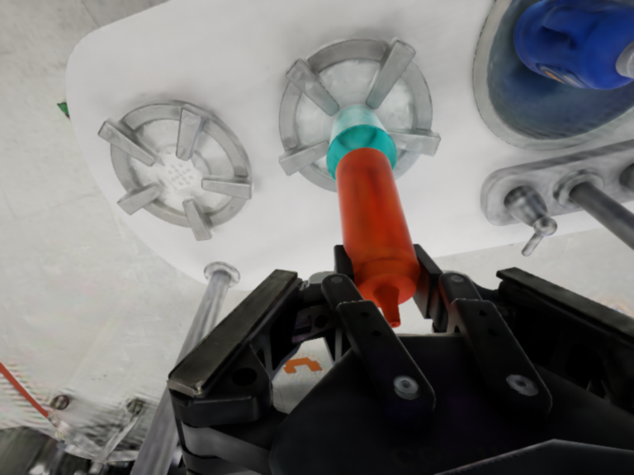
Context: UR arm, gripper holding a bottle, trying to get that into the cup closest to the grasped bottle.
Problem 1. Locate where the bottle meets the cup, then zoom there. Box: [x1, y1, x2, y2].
[200, 50, 500, 350]
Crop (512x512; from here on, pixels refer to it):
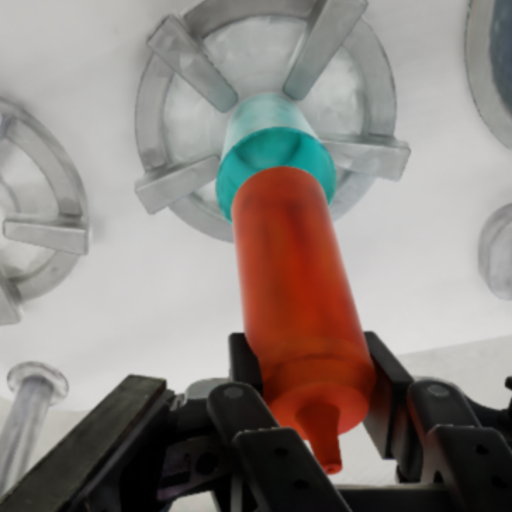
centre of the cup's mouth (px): (275,188)
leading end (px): (277,206)
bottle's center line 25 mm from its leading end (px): (285,247)
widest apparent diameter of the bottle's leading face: 95 px
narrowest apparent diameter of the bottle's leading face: 78 px
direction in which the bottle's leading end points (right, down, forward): [-0.01, -0.71, 0.70]
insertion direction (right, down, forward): [0.04, -0.61, 0.79]
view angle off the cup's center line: 24°
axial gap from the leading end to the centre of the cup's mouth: 15.7 mm
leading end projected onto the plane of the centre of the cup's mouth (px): (275,189)

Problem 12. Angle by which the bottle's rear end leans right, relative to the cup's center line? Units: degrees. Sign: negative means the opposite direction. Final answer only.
1

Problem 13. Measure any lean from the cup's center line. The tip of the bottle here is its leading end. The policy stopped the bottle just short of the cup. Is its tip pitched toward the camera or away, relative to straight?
Its tip is pitched toward the camera.
